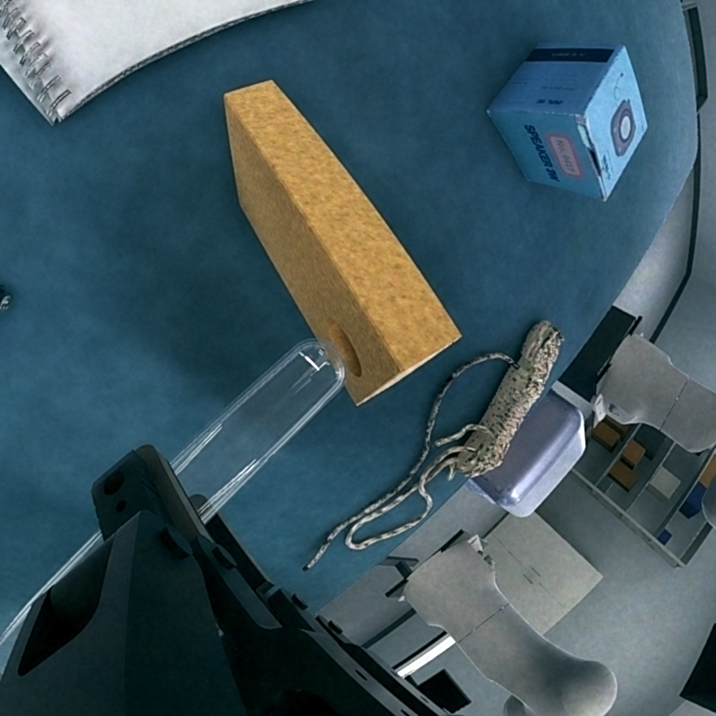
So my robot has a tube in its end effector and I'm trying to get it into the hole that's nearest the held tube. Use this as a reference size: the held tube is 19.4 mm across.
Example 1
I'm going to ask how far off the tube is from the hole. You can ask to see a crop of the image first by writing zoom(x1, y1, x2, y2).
zoom(130, 270, 410, 550)
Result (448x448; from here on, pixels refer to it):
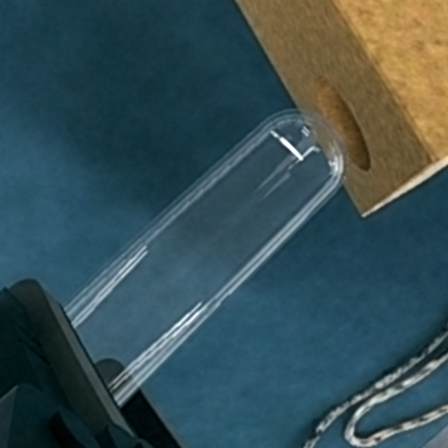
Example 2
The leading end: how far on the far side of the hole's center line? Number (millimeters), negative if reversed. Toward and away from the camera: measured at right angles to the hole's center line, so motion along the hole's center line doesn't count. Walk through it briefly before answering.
Leading end at (330,128), hole at (341,123)
Gap along the axis ≈ 2.0 mm
Pushed straight in, it lands at (338,123)
Its miss has a component of 2.2 px away from the camera
Scale that way ≈ 1.22 px/mm
Offset = 2.2 / 1.22 = 1.8 mm
Answer: 1.8
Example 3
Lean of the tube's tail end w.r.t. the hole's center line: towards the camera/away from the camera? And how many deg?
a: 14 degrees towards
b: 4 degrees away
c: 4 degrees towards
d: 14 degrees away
a
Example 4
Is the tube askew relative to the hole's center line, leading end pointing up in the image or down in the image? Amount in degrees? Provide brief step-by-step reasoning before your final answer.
Leading end at (330,128)
50 mm back along its center line: (142,306)
If it were straight, that would be at (108,251)
The difference has a component of 61.3 px down in the image
At about 5.51 px/mm, that's 61.3 / 5.51 = 11.1 mm
Its tail end leans asin(11.1 / 50) = 13° that way, so its leading end points up in the image
Answer: 13 degrees up
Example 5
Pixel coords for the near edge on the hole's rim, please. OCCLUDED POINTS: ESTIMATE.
(354,116)
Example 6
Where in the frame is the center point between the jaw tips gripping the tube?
(54,386)
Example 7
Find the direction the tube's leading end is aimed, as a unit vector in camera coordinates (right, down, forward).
[0.63, -0.62, 0.47]
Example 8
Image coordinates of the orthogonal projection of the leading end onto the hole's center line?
(332,128)
